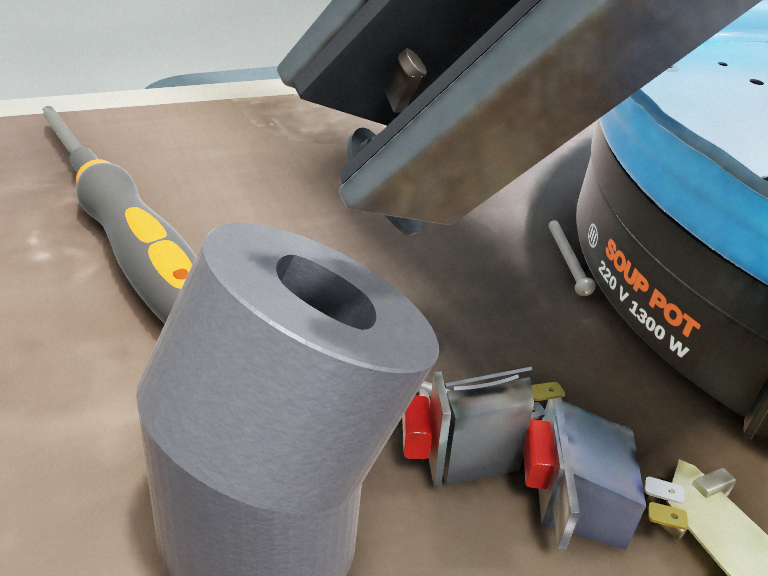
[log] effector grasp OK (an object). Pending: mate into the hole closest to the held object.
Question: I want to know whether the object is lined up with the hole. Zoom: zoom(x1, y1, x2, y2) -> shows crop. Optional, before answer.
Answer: zoom(200, 80, 520, 400)
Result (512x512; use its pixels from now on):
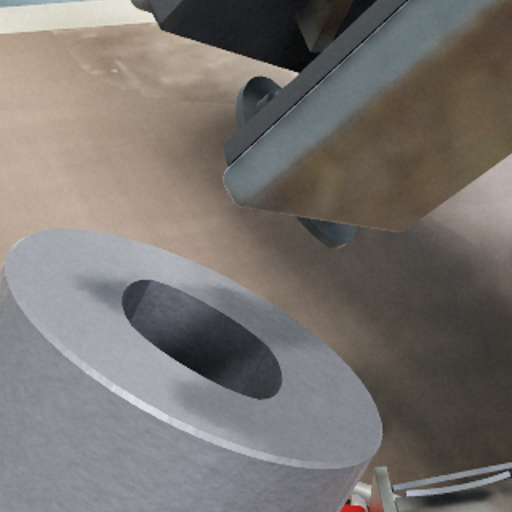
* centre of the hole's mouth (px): (202, 336)
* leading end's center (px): (295, 162)
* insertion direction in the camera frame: [-0.46, 0.83, 0.32]
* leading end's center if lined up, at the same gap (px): (295, 163)
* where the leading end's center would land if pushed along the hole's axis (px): (203, 335)

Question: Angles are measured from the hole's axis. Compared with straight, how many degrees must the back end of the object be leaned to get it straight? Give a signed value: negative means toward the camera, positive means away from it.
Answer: +11°

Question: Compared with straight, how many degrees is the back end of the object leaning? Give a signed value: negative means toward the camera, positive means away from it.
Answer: -11°

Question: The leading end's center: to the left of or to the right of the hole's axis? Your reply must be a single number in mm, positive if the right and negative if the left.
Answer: 0.0

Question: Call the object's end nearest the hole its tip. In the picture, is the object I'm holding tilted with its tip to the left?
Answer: Yes

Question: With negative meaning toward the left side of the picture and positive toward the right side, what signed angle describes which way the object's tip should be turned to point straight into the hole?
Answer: +23°

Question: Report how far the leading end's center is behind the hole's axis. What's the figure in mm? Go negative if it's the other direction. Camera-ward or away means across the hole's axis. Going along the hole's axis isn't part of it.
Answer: +0.3

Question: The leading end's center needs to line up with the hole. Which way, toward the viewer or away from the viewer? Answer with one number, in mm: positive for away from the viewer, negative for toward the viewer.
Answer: -0.3
